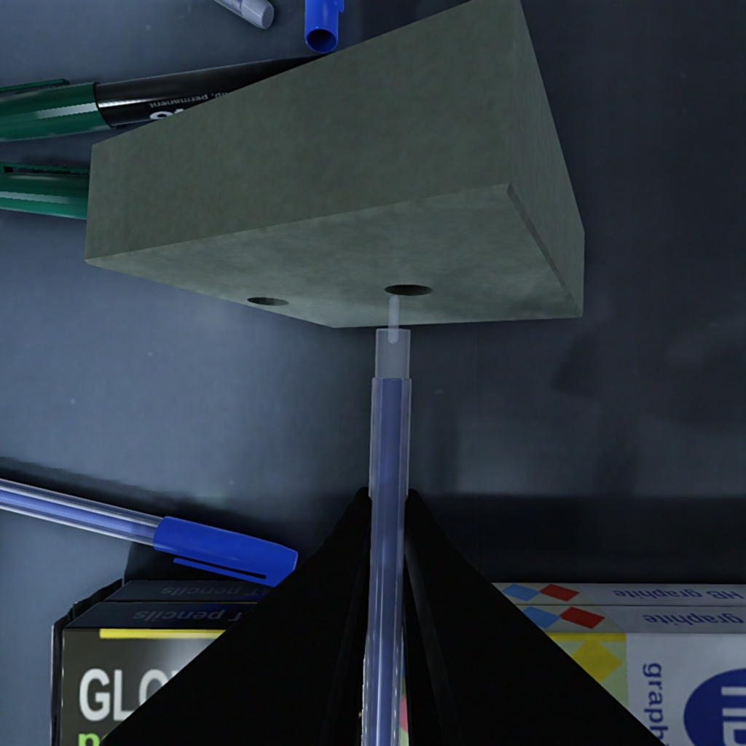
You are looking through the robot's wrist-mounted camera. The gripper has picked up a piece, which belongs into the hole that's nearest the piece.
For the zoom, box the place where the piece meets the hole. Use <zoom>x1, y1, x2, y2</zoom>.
<zoom>300, 250, 490, 440</zoom>
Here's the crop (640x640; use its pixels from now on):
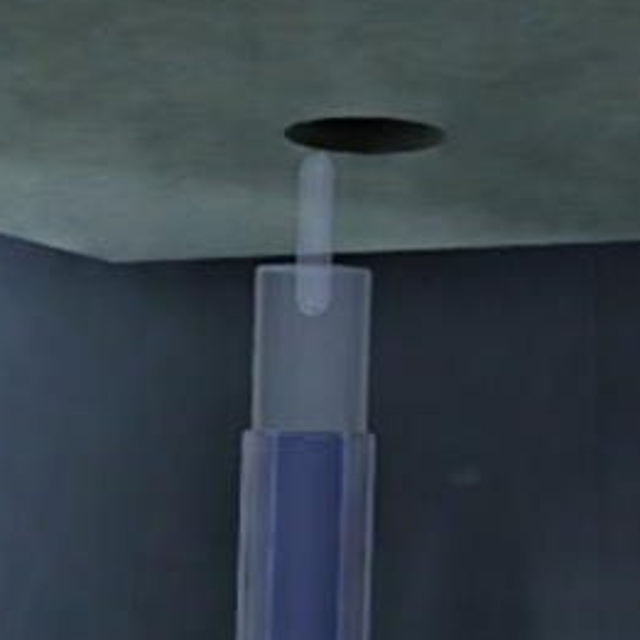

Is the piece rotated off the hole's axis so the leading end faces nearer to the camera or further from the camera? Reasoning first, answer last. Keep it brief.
If it were straight, the piece would be seen about 78° from end-on
It's seen about 81° from end-on
Its tail end leans 81 - 78 = 3° further from the camera, so its leading end points nearer to the camera
So: nearer

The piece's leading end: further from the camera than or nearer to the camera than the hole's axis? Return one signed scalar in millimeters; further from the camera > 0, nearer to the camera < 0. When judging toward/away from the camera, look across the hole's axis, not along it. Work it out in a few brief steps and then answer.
Leading end at (317, 152), hole at (365, 136)
Gap along the axis ≈ 0.2 mm
Pushed straight in, it lands at (317, 149)
Its miss has a component of 14.9 px further from the camera
Scale that way ≈ 3.41 px/mm
Offset = 14.9 / 3.41 = 4.4 mm
So: +4.4

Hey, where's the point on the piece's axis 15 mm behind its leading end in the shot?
(310, 380)

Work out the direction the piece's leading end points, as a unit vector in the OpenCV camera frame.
[0.03, -1.00, -0.01]

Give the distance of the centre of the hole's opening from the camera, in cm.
10.2 cm
